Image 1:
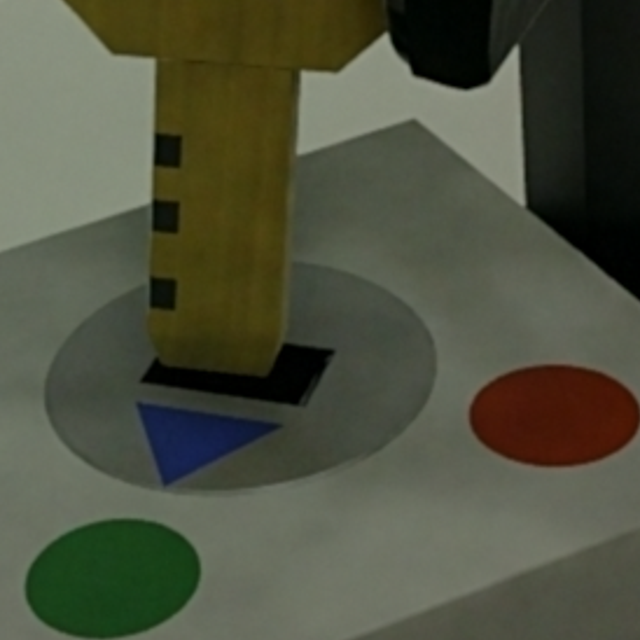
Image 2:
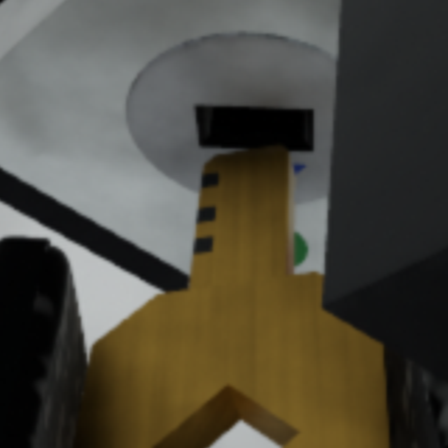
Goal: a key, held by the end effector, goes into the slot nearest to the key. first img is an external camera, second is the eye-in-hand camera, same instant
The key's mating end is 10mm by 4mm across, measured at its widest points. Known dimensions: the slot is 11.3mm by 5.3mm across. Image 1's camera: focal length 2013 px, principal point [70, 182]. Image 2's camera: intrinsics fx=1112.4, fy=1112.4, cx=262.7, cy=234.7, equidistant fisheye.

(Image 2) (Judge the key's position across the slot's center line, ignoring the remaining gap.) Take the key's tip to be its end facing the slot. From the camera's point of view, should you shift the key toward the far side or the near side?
The near side
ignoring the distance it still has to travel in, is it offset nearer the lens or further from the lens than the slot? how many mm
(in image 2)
further from the lens, 2.8 mm
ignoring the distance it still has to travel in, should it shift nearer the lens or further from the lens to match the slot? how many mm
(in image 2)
nearer the lens, 2.8 mm
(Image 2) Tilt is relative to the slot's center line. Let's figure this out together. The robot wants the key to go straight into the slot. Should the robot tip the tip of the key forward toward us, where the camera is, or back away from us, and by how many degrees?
Forward toward us, 15 degrees.
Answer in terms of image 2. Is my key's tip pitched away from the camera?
Yes.
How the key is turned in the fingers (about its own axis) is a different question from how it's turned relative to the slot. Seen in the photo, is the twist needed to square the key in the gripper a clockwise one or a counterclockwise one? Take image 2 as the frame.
It's a clockwise twist.
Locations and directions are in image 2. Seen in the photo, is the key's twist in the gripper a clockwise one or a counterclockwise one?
It's a counterclockwise twist.
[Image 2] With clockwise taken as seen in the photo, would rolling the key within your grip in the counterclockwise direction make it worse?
Yes
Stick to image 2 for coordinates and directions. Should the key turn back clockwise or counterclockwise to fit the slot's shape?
clockwise
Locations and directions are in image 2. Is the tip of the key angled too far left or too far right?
Too far left
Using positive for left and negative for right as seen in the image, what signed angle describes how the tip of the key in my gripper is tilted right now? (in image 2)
2°
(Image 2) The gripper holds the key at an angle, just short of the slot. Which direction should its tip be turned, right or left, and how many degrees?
Right, 2 degrees
